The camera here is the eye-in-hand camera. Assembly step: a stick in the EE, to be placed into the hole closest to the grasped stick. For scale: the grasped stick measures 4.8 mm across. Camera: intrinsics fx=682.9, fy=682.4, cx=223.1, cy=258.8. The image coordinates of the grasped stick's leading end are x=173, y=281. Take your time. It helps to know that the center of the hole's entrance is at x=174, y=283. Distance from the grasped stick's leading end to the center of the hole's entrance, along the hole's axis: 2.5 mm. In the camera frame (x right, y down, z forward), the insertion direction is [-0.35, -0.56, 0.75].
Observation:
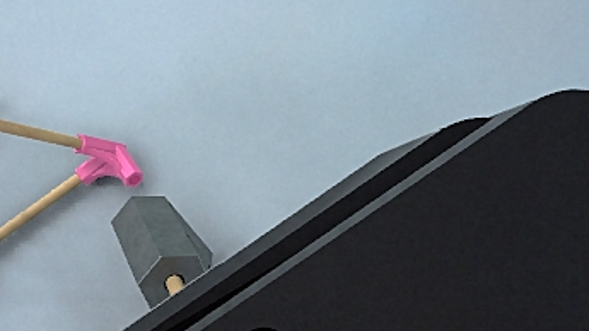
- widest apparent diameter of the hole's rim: 23 px
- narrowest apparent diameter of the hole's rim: 17 px
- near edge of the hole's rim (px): x=170, y=275
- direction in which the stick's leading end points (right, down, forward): [-0.31, -0.49, 0.82]
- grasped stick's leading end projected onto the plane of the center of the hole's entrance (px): x=171, y=276
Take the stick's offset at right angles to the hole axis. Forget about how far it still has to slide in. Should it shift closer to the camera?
No
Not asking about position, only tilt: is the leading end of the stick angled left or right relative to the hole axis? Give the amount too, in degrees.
Can't tell exactly from this view: somewhere between 26 degrees left and 13 degrees right. I'd look again from closer, or from another side.
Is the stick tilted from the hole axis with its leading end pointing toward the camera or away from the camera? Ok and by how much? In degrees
Hard to tell from this view: somewhere between 28 degrees toward and 11 degrees away. I'd look again from closer, or from another side.
